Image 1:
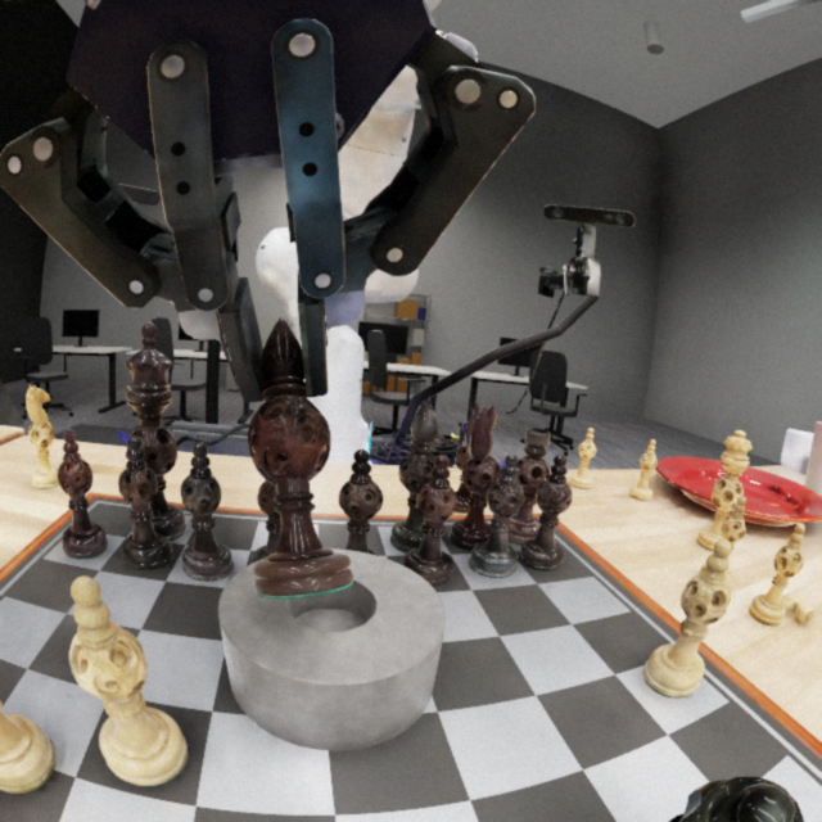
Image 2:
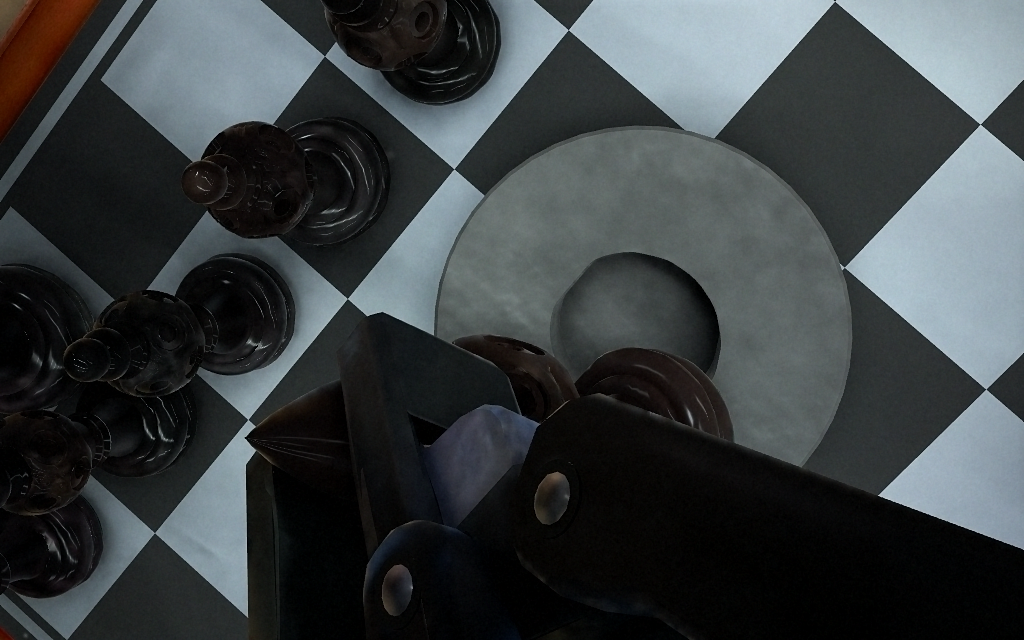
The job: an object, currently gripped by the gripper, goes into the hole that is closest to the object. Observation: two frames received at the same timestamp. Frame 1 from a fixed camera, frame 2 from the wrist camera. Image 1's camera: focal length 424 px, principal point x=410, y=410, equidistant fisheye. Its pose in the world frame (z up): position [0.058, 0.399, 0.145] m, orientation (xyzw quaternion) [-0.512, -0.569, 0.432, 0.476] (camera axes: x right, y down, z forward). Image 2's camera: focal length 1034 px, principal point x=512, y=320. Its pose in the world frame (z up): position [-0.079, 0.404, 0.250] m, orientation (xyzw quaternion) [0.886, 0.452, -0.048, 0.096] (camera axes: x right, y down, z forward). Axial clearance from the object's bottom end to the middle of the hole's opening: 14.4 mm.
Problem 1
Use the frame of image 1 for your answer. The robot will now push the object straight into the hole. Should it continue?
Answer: Not yet. Tilt the object's tail end 9 degrees right and 28 degrees toward the camera, pivoting on its leading end. Move the object 9 mm right and 14 mm away from the camera. Then slide it straight in.
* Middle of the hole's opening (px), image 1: x=332, y=601
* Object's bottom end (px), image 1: x=305, y=590
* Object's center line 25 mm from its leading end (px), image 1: x=294, y=509
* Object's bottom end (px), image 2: x=657, y=438
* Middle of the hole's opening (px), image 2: x=635, y=337
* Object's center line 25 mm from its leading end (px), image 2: x=581, y=438
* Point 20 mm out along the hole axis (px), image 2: x=629, y=353
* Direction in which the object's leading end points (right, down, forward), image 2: [0.59, 0.09, 0.80]
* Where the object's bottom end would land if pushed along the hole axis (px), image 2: x=660, y=420
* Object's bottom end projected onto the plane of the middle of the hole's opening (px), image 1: x=306, y=626
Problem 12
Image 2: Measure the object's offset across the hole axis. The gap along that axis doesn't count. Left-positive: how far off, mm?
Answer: -5 mm
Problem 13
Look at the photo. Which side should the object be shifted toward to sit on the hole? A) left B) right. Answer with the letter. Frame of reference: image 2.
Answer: A
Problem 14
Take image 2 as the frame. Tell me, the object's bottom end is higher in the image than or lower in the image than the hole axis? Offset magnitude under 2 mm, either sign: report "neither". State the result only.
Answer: Lower
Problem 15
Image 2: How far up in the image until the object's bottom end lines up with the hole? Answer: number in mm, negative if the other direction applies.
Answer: 16
